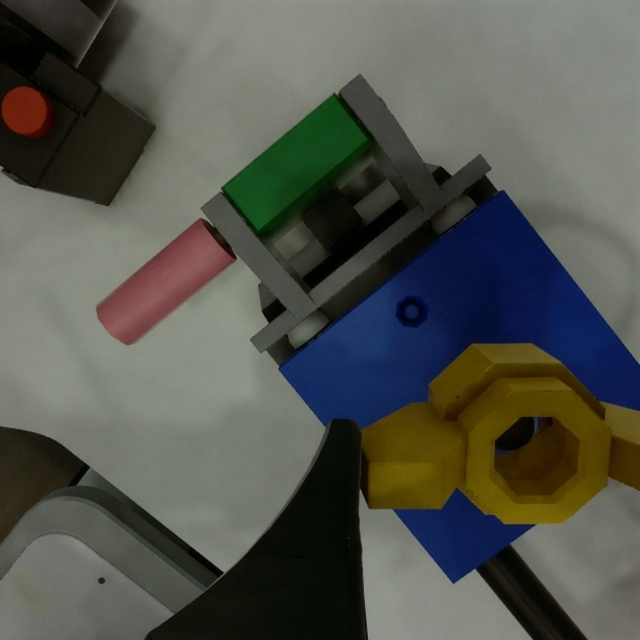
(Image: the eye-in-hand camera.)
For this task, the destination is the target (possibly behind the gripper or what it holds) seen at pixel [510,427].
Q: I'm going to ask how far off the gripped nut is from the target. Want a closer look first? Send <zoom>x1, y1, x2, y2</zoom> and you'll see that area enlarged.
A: <zoom>370, 280, 610, 520</zoom>
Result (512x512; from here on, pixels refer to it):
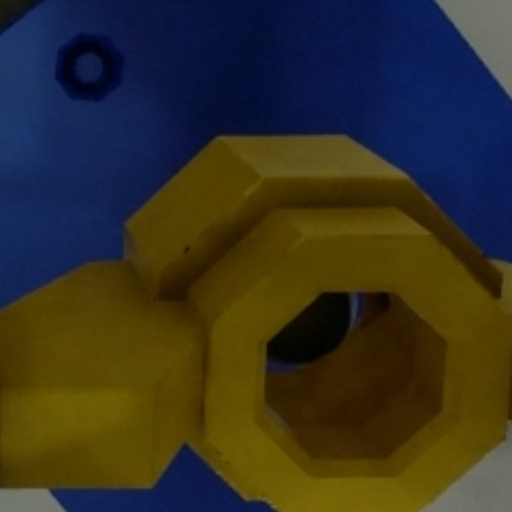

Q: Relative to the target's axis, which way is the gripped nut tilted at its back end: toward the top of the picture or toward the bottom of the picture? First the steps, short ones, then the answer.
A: Leading end at (271, 280)
30 mm back along its center line: (371, 396)
If it were straight, that would be at (358, 367)
The difference has a component of 29.2 px toward the bottom of the picture
At about 10.91 px/mm, that's 29.2 / 10.91 = 2.7 mm
Its back end leans asin(2.7 / 30) = 5° that way, so its leading end points toward the top of the picture
Answer: down

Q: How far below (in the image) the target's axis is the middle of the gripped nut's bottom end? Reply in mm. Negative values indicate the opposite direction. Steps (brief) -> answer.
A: Leading end at (271, 280), target at (298, 314)
Gap along the axis ≈ 4.1 mm
Pushed straight on, it lands at (262, 271)
Its miss has a component of 42.1 px toward the top of the picture
Scale that way ≈ 8.38 px/mm
Offset = 42.1 / 8.38 = 5.0 mm
Answer: -5.0

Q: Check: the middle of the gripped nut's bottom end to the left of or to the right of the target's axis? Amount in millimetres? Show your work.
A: Leading end at (271, 280), target at (298, 314)
Gap along the axis ≈ 4.1 mm
Pushed straight on, it lands at (262, 271)
Its miss has a component of 37.3 px left
Scale that way ≈ 8.69 px/mm
Offset = 37.3 / 8.69 = 4.3 mm
Answer: 4.3 mm left

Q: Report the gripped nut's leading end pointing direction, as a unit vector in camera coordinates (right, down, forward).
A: [0.01, -0.19, 0.98]
